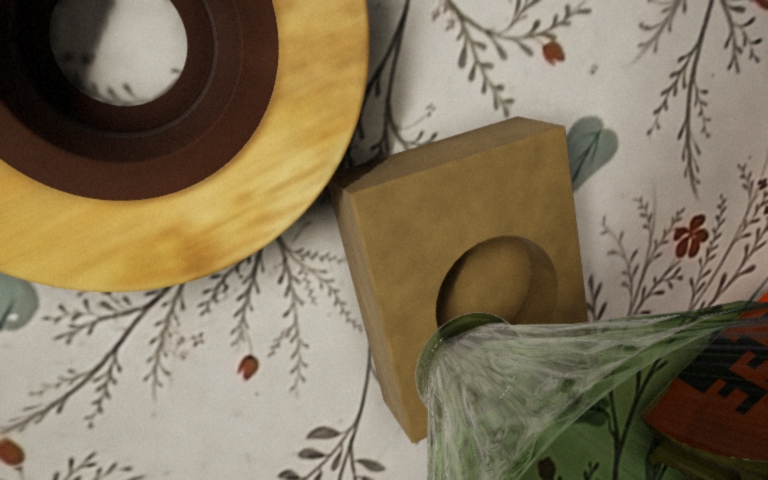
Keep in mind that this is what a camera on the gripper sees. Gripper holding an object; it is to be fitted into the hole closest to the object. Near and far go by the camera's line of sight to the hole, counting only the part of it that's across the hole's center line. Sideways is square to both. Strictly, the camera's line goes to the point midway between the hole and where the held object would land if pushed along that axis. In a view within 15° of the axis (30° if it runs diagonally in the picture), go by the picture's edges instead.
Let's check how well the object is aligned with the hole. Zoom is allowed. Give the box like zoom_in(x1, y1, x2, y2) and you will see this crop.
zoom_in(280, 50, 710, 480)
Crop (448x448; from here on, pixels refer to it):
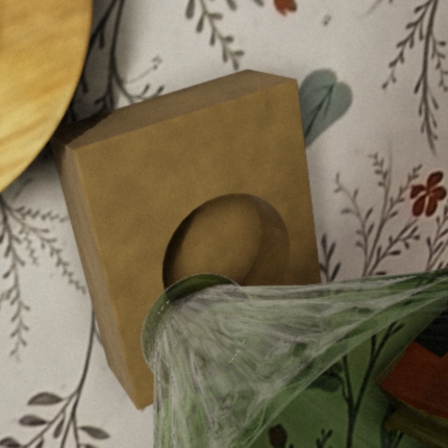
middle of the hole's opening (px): (228, 262)
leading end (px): (196, 328)
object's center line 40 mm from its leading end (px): (288, 421)
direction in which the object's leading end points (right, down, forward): [-0.33, -0.27, 0.91]
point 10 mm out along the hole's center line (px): (248, 277)
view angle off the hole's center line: 36 deg
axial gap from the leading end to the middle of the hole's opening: 5.3 mm
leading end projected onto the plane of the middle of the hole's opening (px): (186, 319)

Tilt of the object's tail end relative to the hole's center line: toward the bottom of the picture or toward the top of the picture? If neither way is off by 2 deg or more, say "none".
none

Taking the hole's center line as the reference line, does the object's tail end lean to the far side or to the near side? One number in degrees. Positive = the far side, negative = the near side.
0
